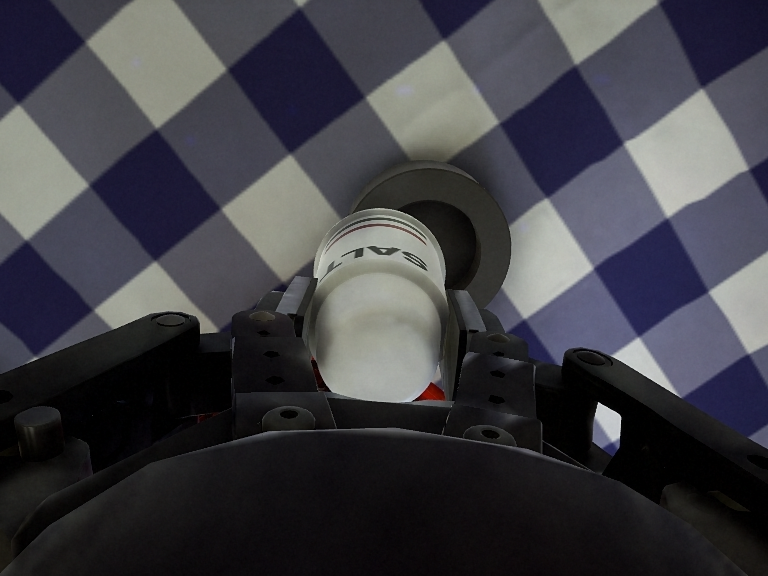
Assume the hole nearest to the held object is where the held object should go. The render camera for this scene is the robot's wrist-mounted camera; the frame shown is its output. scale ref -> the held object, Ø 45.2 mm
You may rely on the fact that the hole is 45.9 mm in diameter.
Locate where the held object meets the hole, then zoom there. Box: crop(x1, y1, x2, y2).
crop(280, 190, 640, 550)
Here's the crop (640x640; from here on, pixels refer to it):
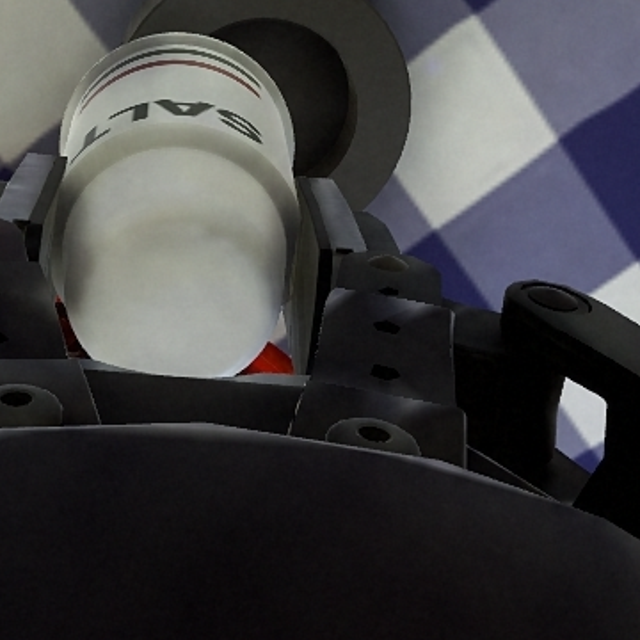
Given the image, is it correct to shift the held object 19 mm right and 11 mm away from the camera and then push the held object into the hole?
Yes. It's already straight, so go ahead.
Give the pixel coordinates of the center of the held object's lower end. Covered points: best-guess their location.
(177, 145)
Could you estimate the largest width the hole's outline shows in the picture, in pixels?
194
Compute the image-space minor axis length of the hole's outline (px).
184
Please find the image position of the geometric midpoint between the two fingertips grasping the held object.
(174, 218)
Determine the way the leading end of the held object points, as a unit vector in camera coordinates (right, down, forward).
[0.00, -0.32, 0.95]
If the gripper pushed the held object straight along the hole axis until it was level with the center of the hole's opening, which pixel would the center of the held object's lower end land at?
(173, 87)
